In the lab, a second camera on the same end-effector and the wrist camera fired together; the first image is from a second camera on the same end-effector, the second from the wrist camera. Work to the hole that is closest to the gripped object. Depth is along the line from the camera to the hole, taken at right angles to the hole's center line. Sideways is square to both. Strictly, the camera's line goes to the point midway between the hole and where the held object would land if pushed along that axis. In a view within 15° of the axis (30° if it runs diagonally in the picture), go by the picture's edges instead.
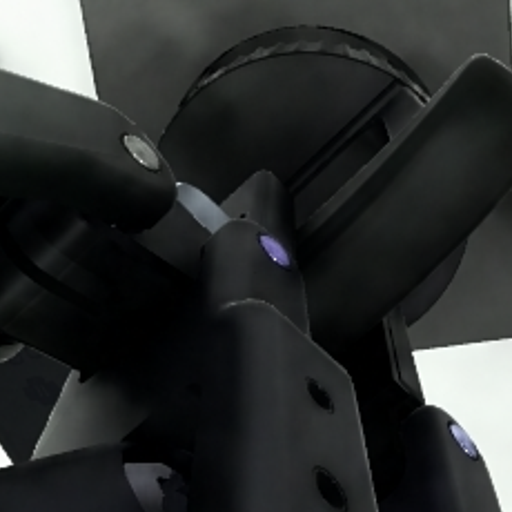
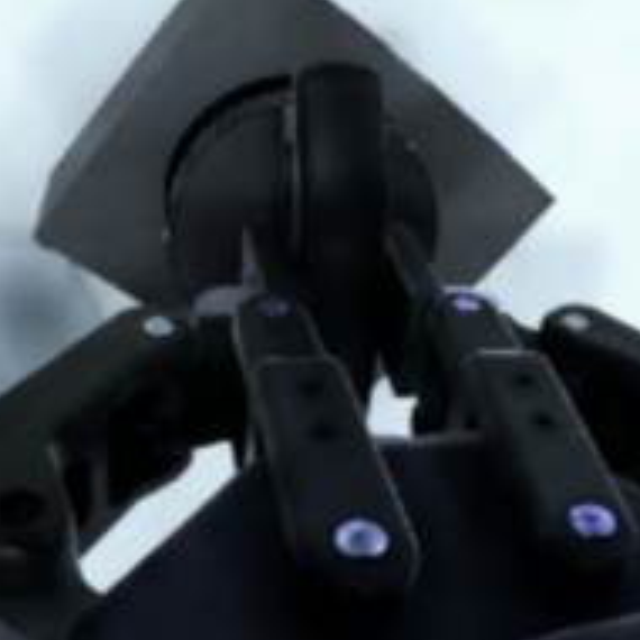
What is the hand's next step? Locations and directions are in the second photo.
Tilt the gripped object's rear end 8.0° to the far side, pivoting on its leading end. Then slide it straight in.
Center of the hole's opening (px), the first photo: x=308, y=171
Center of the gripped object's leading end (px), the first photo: x=310, y=183
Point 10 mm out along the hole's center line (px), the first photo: x=310, y=179
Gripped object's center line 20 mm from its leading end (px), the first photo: x=307, y=212
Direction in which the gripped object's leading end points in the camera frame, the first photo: [0.05, -0.30, 0.95]
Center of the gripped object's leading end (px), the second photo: x=294, y=211
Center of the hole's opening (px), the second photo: x=290, y=196
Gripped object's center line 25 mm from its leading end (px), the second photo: x=308, y=243
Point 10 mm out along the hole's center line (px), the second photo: x=296, y=212
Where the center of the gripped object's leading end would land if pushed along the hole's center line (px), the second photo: x=289, y=194
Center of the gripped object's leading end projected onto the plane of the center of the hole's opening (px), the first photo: x=308, y=174

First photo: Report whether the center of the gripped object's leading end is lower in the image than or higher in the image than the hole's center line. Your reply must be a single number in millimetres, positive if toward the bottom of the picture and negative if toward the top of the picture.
0.8

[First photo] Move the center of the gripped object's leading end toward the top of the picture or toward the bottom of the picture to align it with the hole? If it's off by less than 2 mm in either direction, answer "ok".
ok
